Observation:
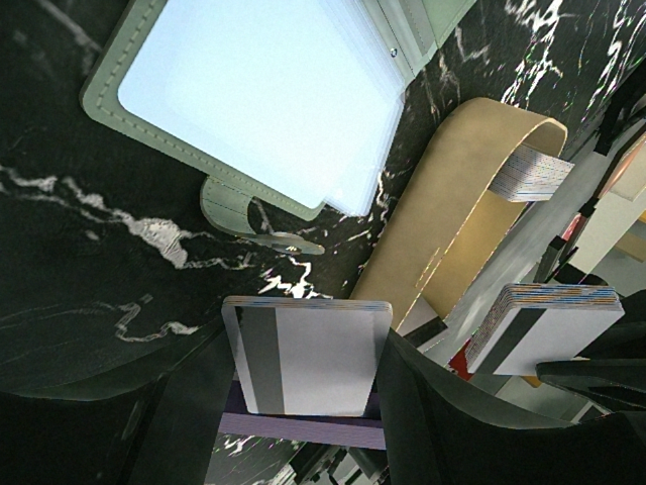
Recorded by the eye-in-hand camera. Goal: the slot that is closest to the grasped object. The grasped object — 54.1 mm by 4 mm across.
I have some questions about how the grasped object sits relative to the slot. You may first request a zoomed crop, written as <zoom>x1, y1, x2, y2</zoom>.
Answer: <zoom>160, 185, 460, 485</zoom>
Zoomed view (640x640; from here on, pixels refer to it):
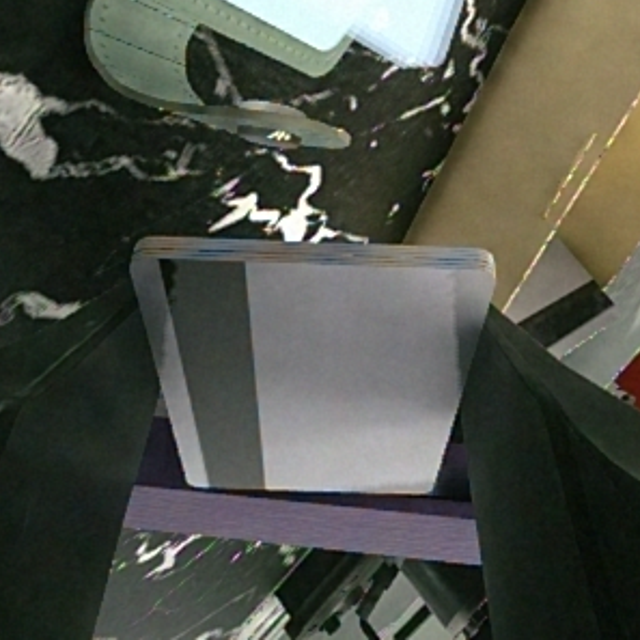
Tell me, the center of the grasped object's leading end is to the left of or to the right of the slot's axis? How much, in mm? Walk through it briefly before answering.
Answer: Leading end at (310, 481), slot at (367, 475)
Gap along the axis ≈ 3.5 mm
Pushed straight in, it lands at (312, 486)
Its miss has a component of 56.2 px to the left
Scale that way ≈ 4.38 px/mm
Offset = 56.2 / 4.38 = 12.8 mm
Answer: 12.8 mm left
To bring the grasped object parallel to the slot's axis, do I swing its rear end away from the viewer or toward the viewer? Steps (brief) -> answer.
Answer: If it were straight, the grasped object would be seen about 16° from end-on
It's seen about 21° from end-on
Its rear end leans 21 - 16 = 5° away from the viewer, so its leading end points toward the viewer
Answer: toward
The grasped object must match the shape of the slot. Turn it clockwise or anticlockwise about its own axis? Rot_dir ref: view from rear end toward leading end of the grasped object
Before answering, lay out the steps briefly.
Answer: Across its leading end, its midline runs from (193, 477) to (427, 485)
Matched to the slot, that would run from (195, 467) to (428, 496)
So it's rolled about 5° anticlockwise
Answer: clockwise
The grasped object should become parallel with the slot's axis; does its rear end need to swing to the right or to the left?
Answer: left
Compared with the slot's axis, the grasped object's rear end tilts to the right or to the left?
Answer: right
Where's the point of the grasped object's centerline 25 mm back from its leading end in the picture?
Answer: (311, 433)
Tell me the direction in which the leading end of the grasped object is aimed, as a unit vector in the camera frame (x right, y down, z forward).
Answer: [-0.04, 0.72, 0.69]
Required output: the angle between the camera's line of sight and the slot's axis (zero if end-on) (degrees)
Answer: 16
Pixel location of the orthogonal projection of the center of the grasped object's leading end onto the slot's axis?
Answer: (366, 470)
